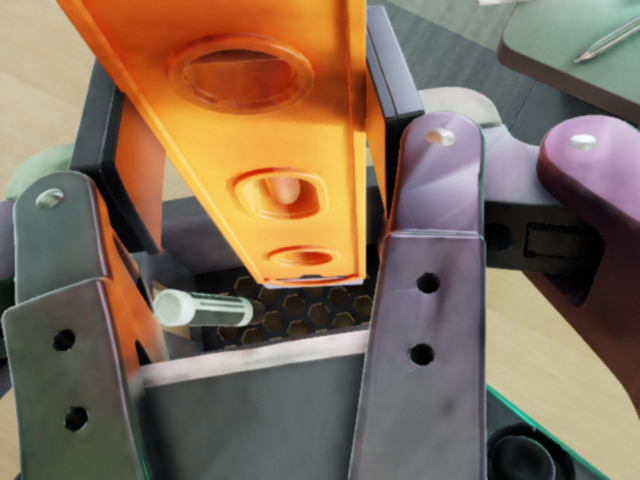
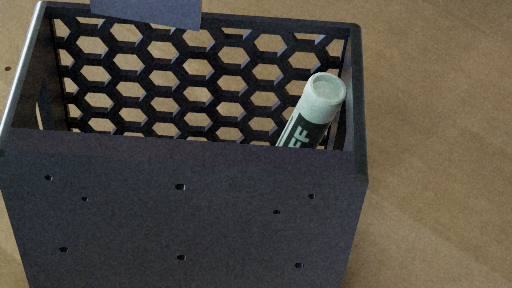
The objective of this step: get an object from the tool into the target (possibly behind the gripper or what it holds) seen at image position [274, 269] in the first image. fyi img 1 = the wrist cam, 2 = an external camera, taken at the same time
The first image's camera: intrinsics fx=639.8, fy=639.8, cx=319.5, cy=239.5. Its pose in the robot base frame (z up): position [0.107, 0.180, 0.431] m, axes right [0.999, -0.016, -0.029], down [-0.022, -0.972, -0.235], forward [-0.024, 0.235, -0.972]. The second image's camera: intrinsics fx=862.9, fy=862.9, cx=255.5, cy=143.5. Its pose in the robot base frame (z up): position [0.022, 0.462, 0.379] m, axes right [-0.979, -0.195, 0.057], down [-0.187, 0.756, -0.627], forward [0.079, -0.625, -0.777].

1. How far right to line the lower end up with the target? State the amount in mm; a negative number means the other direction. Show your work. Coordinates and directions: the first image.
Lower end at (313, 276), target at (274, 269)
Gap along the axis ≈ 20.0 mm
Pushed straight in, it lands at (315, 284)
Its miss has a component of 40.8 px right
Scale that way ≈ 2.13 px/mm
Offset = 40.8 / 2.13 = 19.2 mm
Answer: -19.2
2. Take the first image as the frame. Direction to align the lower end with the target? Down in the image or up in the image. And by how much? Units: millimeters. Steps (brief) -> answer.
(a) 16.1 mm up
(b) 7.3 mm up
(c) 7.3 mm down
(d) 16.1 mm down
Lower end at (313, 276), target at (274, 269)
Gap along the axis ≈ 20.0 mm
Pushed straight in, it lands at (315, 284)
Its miss has a component of 15.3 px down in the image
Scale that way ≈ 2.1 px/mm
Offset = 15.3 / 2.1 = 7.3 mm
Answer: b
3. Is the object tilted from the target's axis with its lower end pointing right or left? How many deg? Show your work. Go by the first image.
Lower end at (313, 276)
50 mm back along its center line: (306, 249)
If it were straight, that would be at (308, 252)
The difference has a component of 2.1 px left
At about 2.76 px/mm, that's 2.1 / 2.76 = 0.8 mm
Its tail end leans asin(0.8 / 50) = 1° that way, so its lower end points right
Answer: right, 1°
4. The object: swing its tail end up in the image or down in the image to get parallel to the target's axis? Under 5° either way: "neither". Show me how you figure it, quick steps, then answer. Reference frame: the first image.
Lower end at (313, 276)
50 mm back along its center line: (306, 249)
If it were straight, that would be at (308, 252)
The difference has a component of 3.2 px up in the image
At about 2.7 px/mm, that's 3.2 / 2.7 = 1.2 mm
Its tail end leans asin(1.2 / 50) = 1° that way, so its lower end points down in the image
Answer: neither
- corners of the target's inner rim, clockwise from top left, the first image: (136, 225), (391, 182), (419, 314), (150, 361)
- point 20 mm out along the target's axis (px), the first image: (270, 260)
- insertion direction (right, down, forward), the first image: [0.03, 0.23, 0.97]
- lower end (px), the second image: (146, 14)
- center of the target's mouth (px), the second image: (191, 74)
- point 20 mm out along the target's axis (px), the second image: (191, 37)
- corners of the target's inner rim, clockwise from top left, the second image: (45, 5), (350, 28), (354, 151), (10, 127)
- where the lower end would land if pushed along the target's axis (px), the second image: (148, 52)
